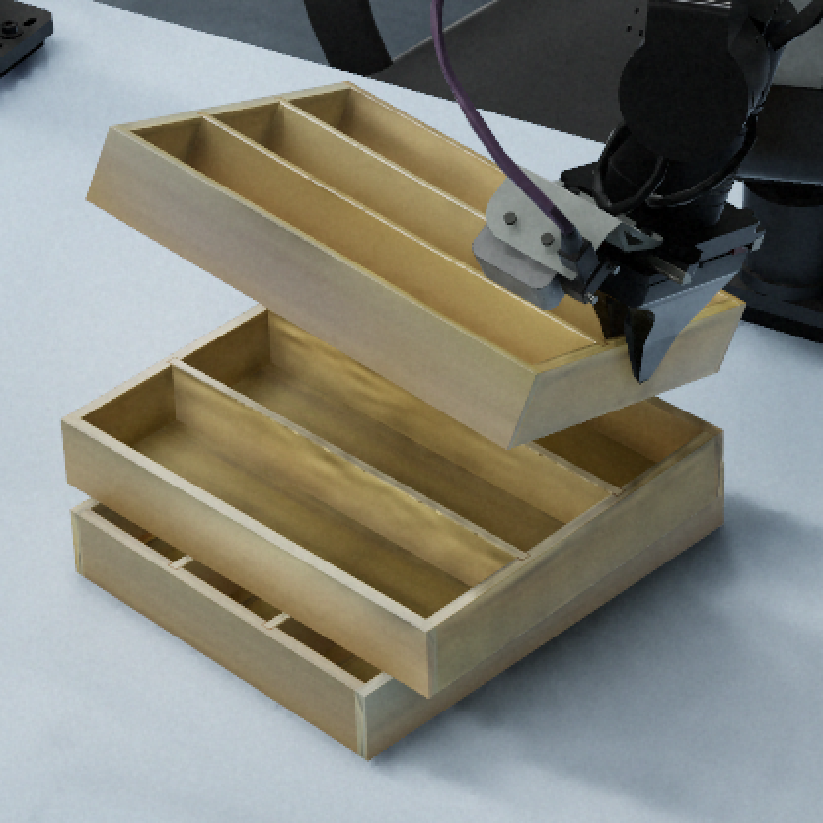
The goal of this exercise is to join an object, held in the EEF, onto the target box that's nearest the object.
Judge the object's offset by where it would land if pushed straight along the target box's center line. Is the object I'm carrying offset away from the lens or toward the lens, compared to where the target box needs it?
It's offset away from the lens.

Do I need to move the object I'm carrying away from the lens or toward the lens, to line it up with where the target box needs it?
I need to move it toward the lens.

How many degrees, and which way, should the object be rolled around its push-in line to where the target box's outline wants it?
9° clockwise.

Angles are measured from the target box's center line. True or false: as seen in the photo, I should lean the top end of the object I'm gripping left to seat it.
True

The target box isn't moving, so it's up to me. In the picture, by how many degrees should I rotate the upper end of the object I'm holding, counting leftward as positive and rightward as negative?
21°

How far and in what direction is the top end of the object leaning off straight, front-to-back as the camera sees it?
11° away from the camera

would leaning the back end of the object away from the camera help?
no

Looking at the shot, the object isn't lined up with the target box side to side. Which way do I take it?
Left
